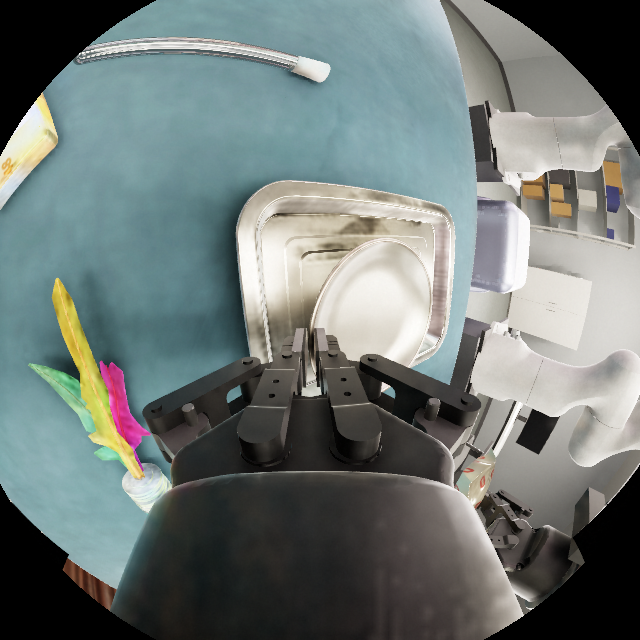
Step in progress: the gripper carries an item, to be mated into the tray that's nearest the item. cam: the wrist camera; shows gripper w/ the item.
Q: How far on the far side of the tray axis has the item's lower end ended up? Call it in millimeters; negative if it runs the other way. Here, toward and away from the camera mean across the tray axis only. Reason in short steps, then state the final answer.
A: Leading end at (372, 320), tray at (387, 296)
Gap along the axis ≈ 4.2 mm
Pushed straight in, it lands at (368, 319)
Its miss has a component of 11.1 px closer to the camera
Scale that way ≈ 0.77 px/mm
Offset = 11.1 / 0.77 = 14.4 mm
Answer: -14.4

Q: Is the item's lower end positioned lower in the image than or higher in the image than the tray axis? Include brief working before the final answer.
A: Leading end at (372, 320), tray at (387, 296)
Gap along the axis ≈ 4.2 mm
Pushed straight in, it lands at (368, 319)
Its miss has a component of 27.3 px down in the image
Scale that way ≈ 1.16 px/mm
Offset = 27.3 / 1.16 = 23.5 mm
Answer: lower
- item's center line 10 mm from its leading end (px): (380, 323)
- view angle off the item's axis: 47°
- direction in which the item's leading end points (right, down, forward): [-0.52, -0.27, 0.81]
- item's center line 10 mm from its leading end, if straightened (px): (380, 323)
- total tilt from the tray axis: 1°
